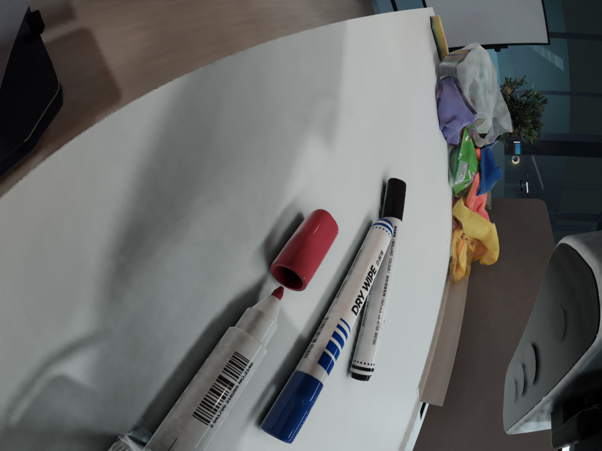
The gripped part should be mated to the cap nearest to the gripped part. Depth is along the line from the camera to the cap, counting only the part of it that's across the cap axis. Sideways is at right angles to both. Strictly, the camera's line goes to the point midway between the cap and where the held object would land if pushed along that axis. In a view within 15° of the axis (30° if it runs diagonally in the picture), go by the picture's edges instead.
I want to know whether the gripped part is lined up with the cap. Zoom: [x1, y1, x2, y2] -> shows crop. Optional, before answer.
[210, 250, 320, 360]
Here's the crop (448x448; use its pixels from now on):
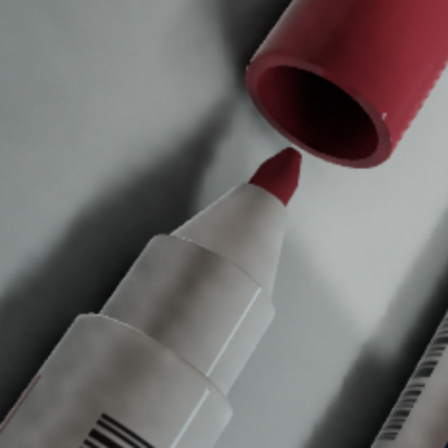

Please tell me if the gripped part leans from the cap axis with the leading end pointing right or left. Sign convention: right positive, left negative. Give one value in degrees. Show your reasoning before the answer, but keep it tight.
Leading end at (295, 150)
20 mm back along its center line: (177, 331)
If it were straight, that would be at (174, 329)
The difference has a component of 3.2 px right
At about 12.37 px/mm, that's 3.2 / 12.37 = 0.3 mm
Its tail end leans asin(0.3 / 20) = 1° that way, so its leading end points left
Answer: -1

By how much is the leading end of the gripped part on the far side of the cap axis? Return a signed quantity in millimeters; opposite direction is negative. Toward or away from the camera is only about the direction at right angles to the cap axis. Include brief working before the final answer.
Leading end at (295, 150), cap at (316, 114)
Gap along the axis ≈ 2.9 mm
Pushed straight in, it lands at (311, 126)
Its miss has a component of 13.5 px away from the camera
Scale that way ≈ 5.38 px/mm
Offset = 13.5 / 5.38 = 2.5 mm
Answer: +2.5
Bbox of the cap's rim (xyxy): [256, 65, 378, 159]
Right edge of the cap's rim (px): (375, 152)
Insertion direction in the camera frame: [0.46, -0.63, 0.63]
